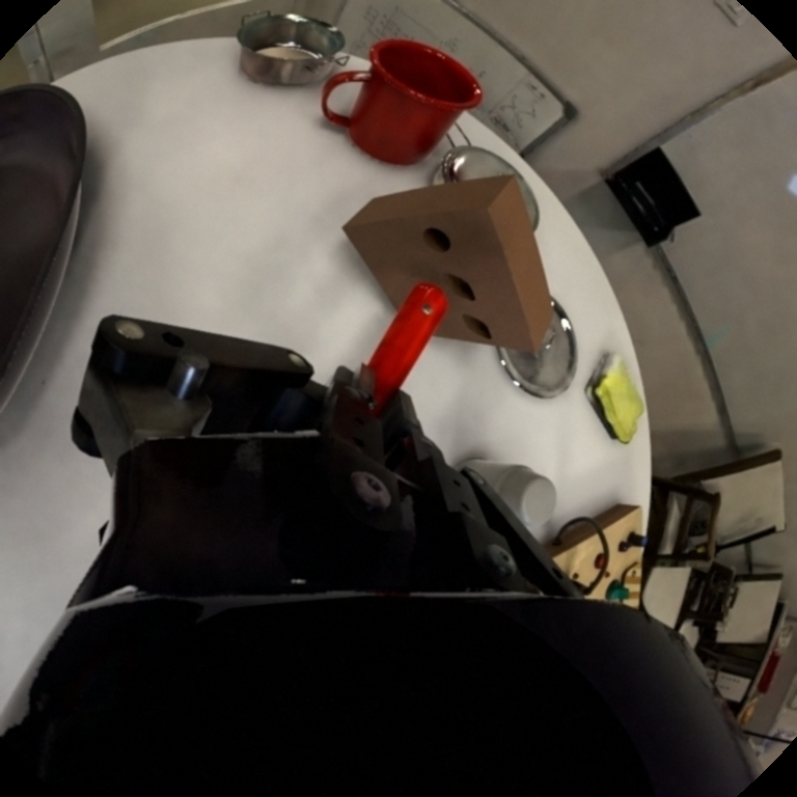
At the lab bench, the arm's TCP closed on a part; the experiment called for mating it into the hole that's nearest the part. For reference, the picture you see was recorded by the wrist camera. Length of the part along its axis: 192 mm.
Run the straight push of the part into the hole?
No. Swing the part's back end 3.7° left, pivoting on its leading end. Move the part 8.7 mm right and 1.5 mm away from the camera. Then slide it straight in.
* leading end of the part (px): [436, 288]
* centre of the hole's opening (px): [459, 287]
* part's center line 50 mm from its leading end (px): [386, 371]
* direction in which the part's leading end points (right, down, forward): [0.47, -0.83, 0.28]
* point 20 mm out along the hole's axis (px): [440, 314]

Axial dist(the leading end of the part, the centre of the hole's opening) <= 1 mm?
no
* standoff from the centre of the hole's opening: 9.7 mm
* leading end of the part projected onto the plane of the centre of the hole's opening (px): [446, 275]
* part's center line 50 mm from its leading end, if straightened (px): [380, 366]
